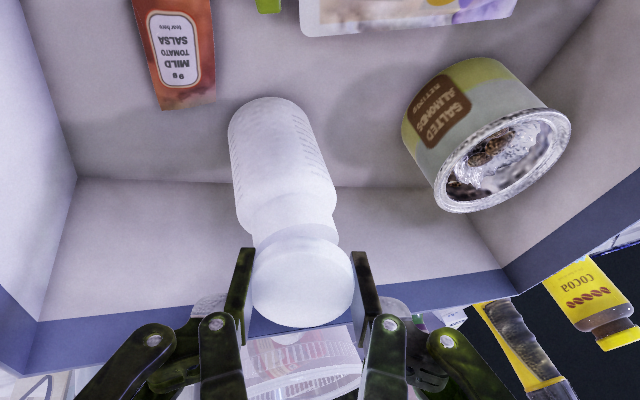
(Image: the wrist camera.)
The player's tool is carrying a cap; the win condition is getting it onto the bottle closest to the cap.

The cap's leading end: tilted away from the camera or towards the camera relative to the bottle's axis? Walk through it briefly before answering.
Leading end at x=302, y=275
10 mm back along its center line: x=302, y=291
If it were straight, that would be at x=307, y=295
The difference has a component of 3.1 px towards the camera
At about 0.9 px/mm, that's 3.1 / 0.9 = 3.4 mm
Its tail end leans asin(3.4 / 10) = 20° that way, so its leading end points away from the camera
Answer: Away

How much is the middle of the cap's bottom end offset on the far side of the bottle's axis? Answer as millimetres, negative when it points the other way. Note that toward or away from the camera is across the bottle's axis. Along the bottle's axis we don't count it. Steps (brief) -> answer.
Leading end at x=302, y=275, bottle at x=298, y=249
Gap along the axis ≈ 11.5 mm
Pushed straight on, it lands at x=297, y=254
Its miss has a component of 4.8 px away from the camera
Scale that way ≈ 1.04 px/mm
Offset = 4.8 / 1.04 = 4.6 mm
Answer: 4.6

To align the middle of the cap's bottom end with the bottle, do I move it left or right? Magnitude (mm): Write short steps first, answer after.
Leading end at x=302, y=275, bottle at x=298, y=249
Gap along the axis ≈ 11.5 mm
Pushed straight on, it lands at x=297, y=254
Its miss has a component of 1.9 px left
Scale that way ≈ 2.08 px/mm
Offset = 1.9 / 2.08 = 0.9 mm
Answer: 0.9 mm right

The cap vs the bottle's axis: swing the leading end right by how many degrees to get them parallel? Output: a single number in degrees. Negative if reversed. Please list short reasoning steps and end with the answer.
Leading end at x=302, y=275
10 mm back along its center line: x=302, y=291
If it were straight, that would be at x=307, y=295
The difference has a component of 3.8 px left
At about 2.27 px/mm, that's 3.8 / 2.27 = 1.7 mm
Its tail end leans asin(1.7 / 10) = 10° that way, so its leading end points right
Answer: -10

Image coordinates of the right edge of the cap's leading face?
x=352, y=268

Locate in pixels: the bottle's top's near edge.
x=292, y=225

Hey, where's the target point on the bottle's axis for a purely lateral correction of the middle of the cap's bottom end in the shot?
x=303, y=270
